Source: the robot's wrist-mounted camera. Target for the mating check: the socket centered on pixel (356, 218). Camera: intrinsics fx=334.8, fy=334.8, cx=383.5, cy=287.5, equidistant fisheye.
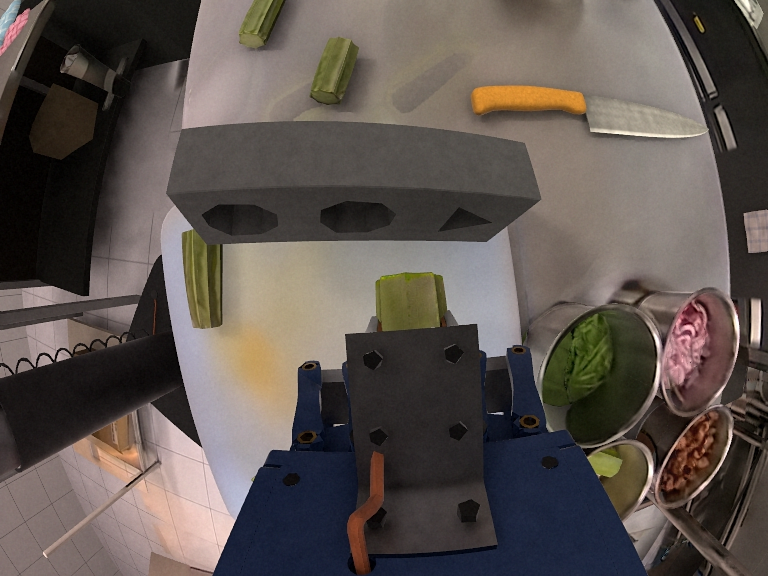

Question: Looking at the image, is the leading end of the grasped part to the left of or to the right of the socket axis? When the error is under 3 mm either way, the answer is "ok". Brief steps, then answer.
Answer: Leading end at (407, 277), socket at (356, 218)
Gap along the axis ≈ 36.0 mm
Pushed straight in, it lands at (401, 219)
Its miss has a component of 45.4 px to the right
Scale that way ≈ 1.71 px/mm
Offset = 45.4 / 1.71 = 26.5 mm
So: right
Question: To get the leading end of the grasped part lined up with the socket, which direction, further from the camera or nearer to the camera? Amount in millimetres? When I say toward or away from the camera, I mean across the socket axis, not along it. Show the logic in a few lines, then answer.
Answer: Leading end at (407, 277), socket at (356, 218)
Gap along the axis ≈ 36.0 mm
Pushed straight in, it lands at (401, 219)
Its miss has a component of 4.4 px further from the camera
Scale that way ≈ 0.71 px/mm
Offset = 4.4 / 0.71 = 6.2 mm
So: nearer, 6.2 mm
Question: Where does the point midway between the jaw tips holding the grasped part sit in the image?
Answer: (412, 332)
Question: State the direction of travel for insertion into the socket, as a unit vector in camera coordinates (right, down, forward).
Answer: [-0.07, -0.97, 0.22]
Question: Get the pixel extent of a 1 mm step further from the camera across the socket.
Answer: 0.7
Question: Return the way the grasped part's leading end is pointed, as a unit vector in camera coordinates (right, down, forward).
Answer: [-0.07, -0.99, 0.13]
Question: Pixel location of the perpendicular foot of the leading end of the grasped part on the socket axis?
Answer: (359, 278)
